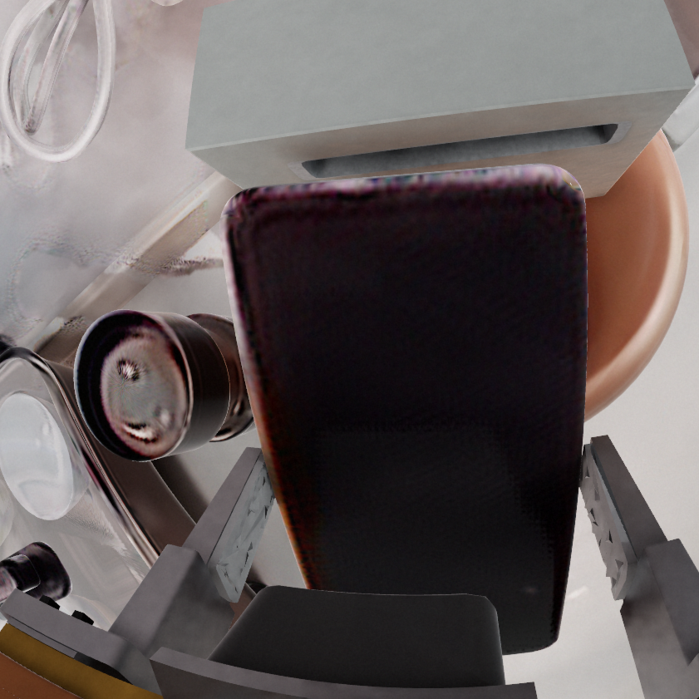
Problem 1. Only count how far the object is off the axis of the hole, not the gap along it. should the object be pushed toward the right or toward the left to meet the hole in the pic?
toward the right
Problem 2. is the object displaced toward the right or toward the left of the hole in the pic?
toward the left
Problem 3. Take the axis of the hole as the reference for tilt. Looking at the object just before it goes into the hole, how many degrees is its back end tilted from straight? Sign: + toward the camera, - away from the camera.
-23°
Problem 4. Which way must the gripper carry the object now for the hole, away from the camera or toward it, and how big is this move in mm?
Away from the camera, 23.2 mm.
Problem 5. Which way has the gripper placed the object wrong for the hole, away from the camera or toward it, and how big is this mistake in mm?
Toward the camera, 23.2 mm.
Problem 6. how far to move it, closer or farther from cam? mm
farther, 23.2 mm
